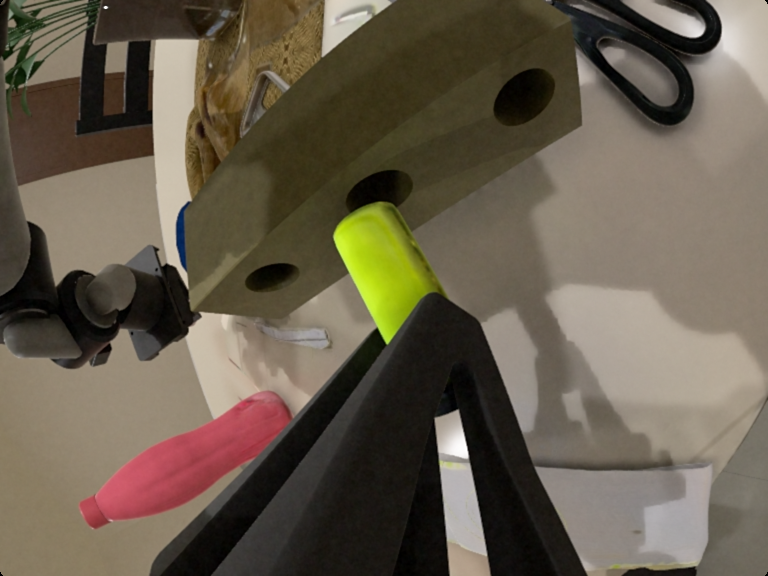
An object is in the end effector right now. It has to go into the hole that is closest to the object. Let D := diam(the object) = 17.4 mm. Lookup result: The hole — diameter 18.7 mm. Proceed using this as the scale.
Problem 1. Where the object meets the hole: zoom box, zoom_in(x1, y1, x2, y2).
zoom_in(140, 120, 510, 490)
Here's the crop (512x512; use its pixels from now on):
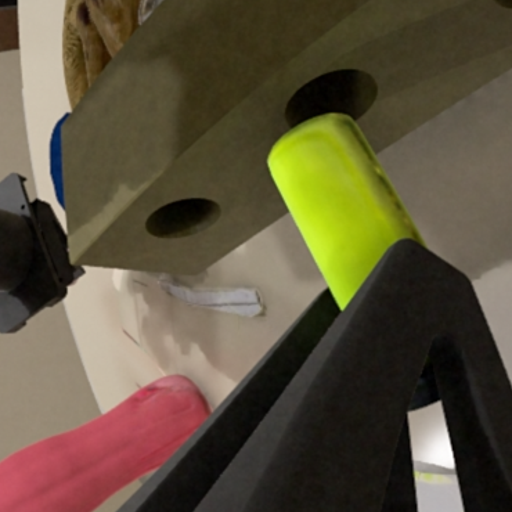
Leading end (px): (308, 139)
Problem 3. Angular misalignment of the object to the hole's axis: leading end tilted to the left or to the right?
Left
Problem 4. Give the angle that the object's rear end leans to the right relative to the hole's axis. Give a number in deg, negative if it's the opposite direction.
6
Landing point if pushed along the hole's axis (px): (297, 112)
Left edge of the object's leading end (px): (267, 162)
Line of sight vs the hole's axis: 55°
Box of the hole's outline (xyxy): [284, 68, 377, 134]
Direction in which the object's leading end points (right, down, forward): [-0.46, -0.87, 0.19]
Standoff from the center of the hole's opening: 0.0066 m
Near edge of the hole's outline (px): (321, 74)
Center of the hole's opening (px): (332, 104)
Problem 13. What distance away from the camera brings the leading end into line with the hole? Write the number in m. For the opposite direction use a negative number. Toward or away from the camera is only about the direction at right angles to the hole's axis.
0.0020
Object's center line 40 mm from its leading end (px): (419, 343)
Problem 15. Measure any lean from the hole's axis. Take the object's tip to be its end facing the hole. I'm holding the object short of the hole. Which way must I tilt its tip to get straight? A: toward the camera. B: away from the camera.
B
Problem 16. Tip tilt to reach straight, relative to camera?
10° away from the camera.
